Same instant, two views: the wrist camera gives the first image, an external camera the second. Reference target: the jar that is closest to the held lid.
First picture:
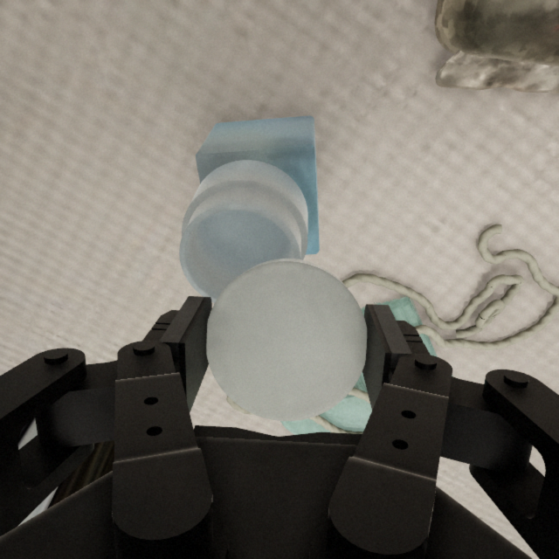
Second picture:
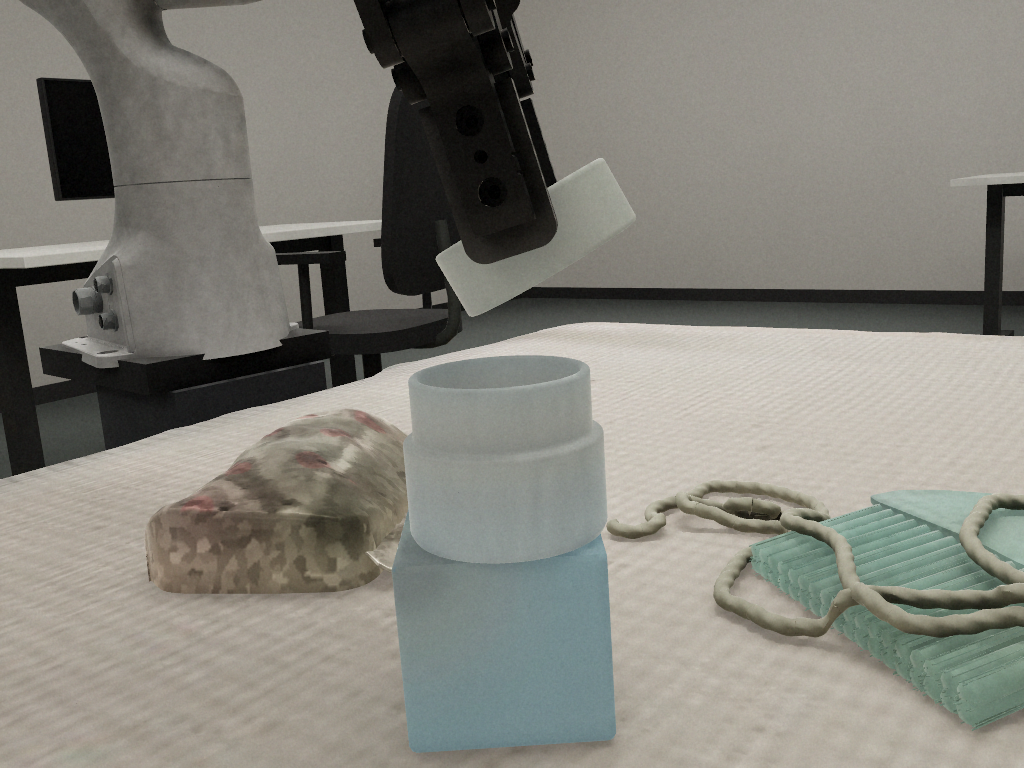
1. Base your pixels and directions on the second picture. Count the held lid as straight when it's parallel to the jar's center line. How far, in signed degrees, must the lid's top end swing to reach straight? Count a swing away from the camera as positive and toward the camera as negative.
-2°
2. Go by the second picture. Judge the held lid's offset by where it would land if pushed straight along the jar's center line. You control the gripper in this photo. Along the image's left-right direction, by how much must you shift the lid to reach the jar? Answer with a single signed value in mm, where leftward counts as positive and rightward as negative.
+15.3 mm
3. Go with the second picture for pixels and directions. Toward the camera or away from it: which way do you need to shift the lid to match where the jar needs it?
Toward
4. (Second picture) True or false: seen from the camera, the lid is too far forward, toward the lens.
False
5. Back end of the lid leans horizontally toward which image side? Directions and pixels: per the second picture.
Left
